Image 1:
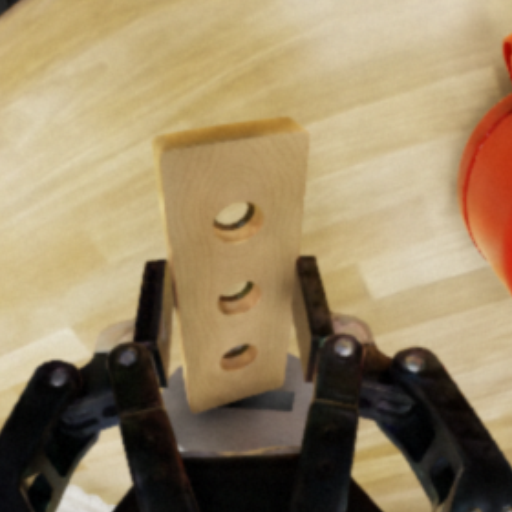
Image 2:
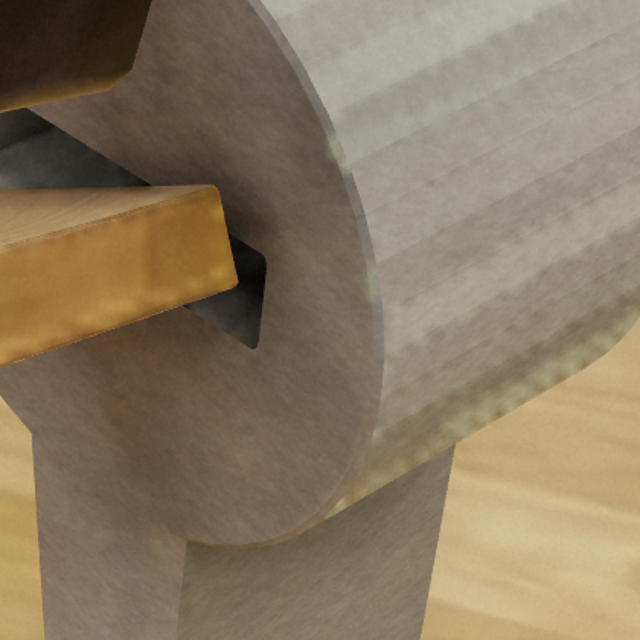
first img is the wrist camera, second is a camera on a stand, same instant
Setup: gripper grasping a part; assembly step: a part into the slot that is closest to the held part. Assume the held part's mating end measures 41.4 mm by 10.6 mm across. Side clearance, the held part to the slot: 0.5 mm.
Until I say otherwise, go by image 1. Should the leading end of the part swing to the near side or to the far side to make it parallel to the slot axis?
Near side

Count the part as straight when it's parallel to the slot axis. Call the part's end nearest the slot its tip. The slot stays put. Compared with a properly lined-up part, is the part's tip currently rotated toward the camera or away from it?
The tip is rotated 8° away from the camera.

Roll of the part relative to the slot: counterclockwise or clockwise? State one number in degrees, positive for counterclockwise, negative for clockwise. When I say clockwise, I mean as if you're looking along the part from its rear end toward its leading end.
+27

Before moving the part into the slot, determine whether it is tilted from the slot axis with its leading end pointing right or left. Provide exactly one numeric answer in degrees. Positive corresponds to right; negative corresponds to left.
0

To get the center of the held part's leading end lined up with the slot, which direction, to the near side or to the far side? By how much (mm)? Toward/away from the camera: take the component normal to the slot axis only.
Far side, 0.5 mm
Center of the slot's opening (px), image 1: (244, 398)
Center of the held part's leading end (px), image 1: (236, 392)
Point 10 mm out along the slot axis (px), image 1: (244, 381)
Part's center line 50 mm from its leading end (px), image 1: (235, 306)
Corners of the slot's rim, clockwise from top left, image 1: (197, 385), (294, 392), (293, 411), (192, 405)
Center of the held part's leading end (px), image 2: (99, 232)
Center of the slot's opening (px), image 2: (110, 210)
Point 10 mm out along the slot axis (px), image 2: (31, 248)
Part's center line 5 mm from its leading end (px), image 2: (58, 245)
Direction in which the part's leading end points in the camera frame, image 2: [0.68, -0.29, 0.67]
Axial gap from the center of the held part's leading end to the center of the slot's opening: 4.2 mm
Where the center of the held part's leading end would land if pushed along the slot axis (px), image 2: (132, 216)
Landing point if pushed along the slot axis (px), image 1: (236, 399)
